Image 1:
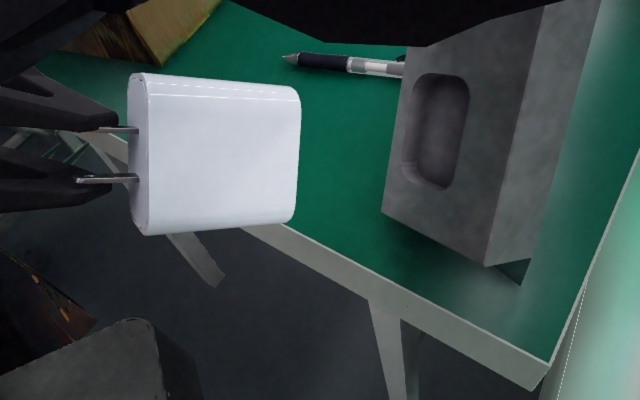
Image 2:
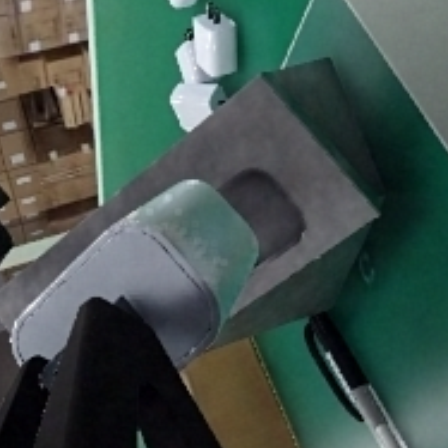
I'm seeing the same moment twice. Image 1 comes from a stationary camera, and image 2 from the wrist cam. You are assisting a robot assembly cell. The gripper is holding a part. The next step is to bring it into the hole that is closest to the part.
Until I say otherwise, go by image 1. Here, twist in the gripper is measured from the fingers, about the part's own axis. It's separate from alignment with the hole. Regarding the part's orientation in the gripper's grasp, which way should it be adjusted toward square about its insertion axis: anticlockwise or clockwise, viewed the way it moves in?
Clockwise
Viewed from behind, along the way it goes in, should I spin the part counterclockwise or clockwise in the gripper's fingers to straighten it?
clockwise
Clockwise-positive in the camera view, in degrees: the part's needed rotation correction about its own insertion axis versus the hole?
5°
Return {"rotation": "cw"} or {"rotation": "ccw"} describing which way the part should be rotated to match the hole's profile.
{"rotation": "cw"}
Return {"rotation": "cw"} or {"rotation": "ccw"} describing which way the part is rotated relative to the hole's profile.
{"rotation": "ccw"}
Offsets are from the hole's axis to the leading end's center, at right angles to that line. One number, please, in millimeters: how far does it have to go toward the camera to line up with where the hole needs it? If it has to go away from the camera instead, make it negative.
-9.8 mm
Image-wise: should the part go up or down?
Up
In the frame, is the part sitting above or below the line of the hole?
Below
